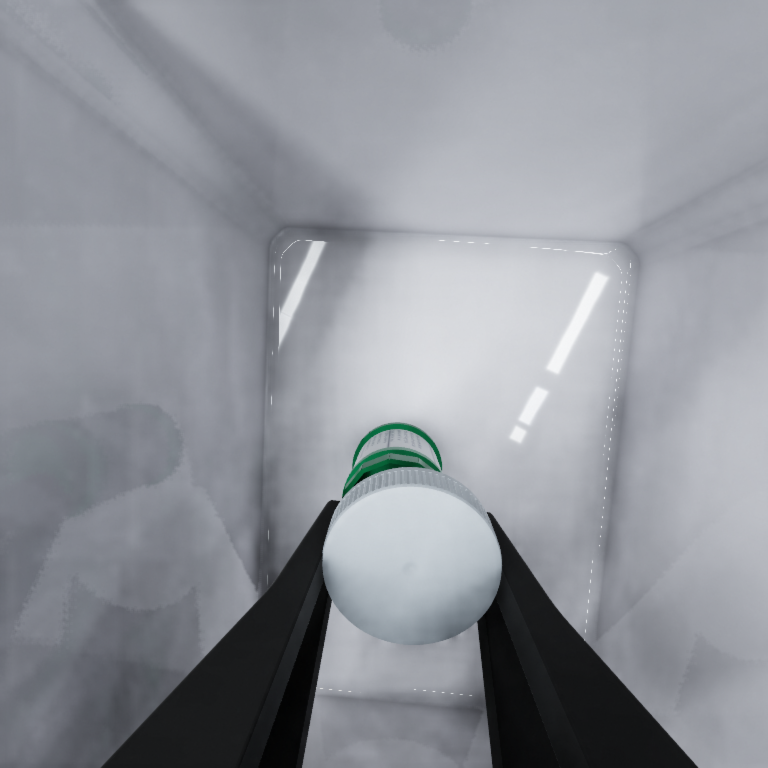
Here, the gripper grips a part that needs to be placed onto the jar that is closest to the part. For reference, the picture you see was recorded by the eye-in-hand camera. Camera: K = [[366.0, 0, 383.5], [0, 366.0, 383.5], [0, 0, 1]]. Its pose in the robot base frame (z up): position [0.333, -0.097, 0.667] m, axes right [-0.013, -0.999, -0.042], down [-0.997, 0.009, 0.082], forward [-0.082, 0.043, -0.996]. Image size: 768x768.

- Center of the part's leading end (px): [410, 544]
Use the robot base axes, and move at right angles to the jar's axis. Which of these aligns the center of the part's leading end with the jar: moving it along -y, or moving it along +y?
+y
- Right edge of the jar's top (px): [454, 514]
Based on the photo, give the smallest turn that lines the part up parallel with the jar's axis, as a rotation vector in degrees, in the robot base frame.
[0, 6, 0]
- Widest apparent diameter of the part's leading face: 166 px
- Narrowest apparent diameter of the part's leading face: 148 px
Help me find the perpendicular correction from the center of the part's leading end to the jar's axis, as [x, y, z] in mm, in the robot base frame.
[-2.0, 3.7, 0.0]
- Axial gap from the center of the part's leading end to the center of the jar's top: 2.14 cm
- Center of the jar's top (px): [396, 514]
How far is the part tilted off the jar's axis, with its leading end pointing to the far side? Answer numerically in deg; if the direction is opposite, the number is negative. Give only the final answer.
-6
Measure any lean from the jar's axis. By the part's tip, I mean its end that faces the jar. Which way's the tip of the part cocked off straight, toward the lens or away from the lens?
Toward
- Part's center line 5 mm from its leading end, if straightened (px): [410, 555]
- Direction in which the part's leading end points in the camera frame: [0.05, -0.19, 0.98]
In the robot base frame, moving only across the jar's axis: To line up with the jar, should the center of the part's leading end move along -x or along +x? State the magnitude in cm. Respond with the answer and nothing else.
-x, 0.20 cm
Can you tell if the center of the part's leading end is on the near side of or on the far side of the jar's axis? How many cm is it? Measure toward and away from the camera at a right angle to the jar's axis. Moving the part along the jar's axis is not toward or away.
Near side, 0.20 cm
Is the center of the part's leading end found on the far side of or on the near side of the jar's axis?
Near side
